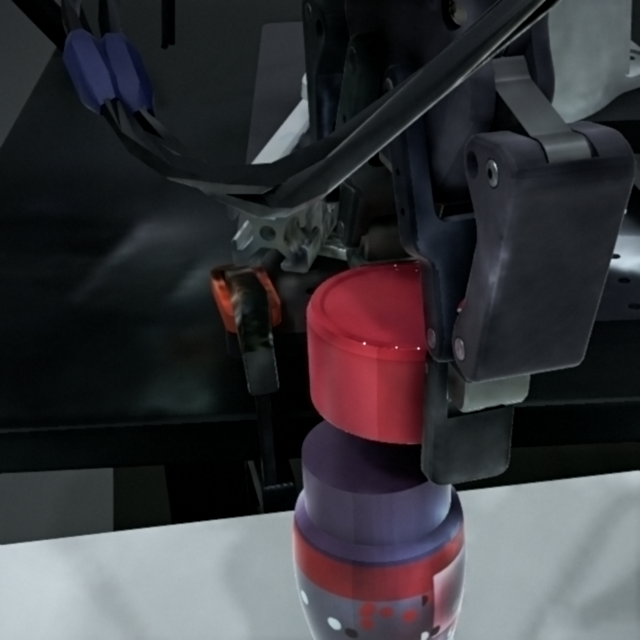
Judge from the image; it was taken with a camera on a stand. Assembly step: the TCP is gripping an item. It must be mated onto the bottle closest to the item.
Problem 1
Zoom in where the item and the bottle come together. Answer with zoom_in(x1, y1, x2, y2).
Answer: zoom_in(210, 230, 600, 620)
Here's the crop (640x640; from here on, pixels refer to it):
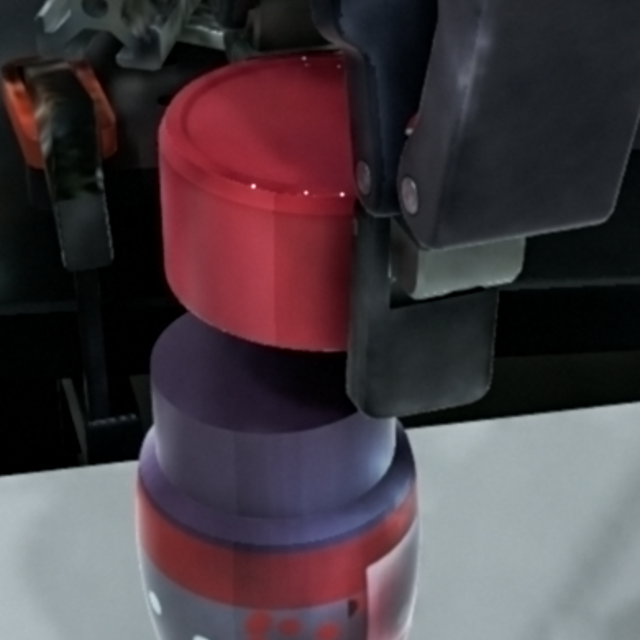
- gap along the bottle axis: 23.1 mm
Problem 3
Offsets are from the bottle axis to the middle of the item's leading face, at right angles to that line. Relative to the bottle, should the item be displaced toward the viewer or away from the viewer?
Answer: Away from the viewer
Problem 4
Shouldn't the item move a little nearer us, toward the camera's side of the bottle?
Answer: No
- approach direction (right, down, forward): [0.05, 0.86, 0.51]
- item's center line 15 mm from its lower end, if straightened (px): (321, 188)
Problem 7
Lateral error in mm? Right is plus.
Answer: 8.9 mm
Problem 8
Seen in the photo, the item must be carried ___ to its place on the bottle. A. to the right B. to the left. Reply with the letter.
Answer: B
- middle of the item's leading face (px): (322, 266)
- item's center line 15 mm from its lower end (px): (322, 186)
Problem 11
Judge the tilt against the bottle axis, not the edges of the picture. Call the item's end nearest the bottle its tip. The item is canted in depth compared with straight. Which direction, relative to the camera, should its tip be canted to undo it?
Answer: Away from the camera
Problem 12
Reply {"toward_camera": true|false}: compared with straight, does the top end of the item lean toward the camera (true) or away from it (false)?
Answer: {"toward_camera": false}
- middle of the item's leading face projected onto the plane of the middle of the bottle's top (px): (324, 379)
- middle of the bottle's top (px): (271, 358)
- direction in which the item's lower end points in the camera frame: [0.03, 0.88, 0.47]
